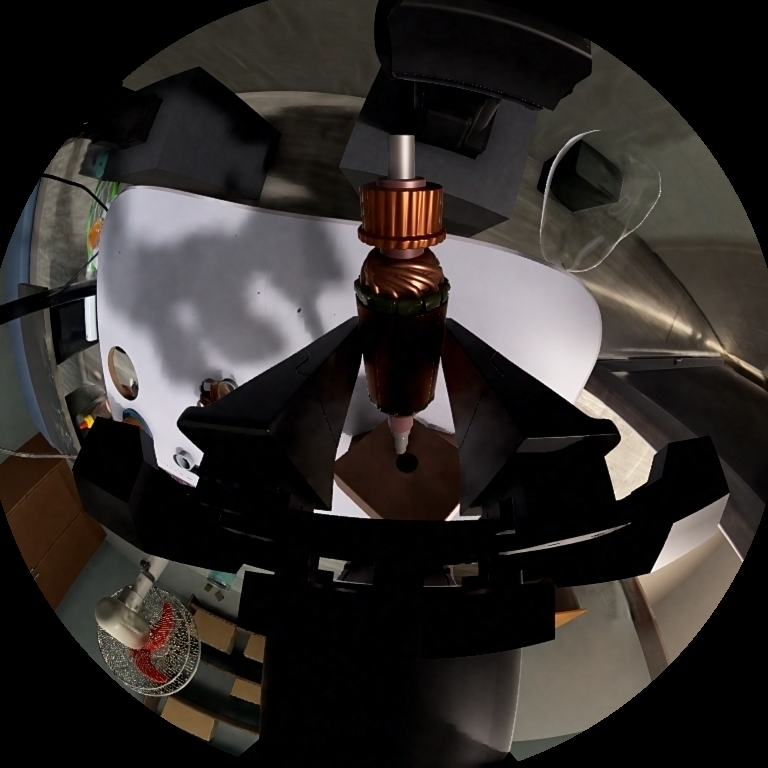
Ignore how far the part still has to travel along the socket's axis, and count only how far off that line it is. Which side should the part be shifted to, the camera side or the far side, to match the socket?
The camera side, 8.4 mm.
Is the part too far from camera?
Yes
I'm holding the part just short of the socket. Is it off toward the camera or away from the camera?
It's off away from the camera.
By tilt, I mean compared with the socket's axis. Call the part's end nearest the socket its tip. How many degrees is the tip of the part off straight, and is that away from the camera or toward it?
4°, away from the camera
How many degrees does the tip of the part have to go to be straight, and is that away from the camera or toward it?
4°, toward the camera
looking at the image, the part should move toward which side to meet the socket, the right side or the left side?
the right side
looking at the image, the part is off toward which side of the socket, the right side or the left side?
the left side
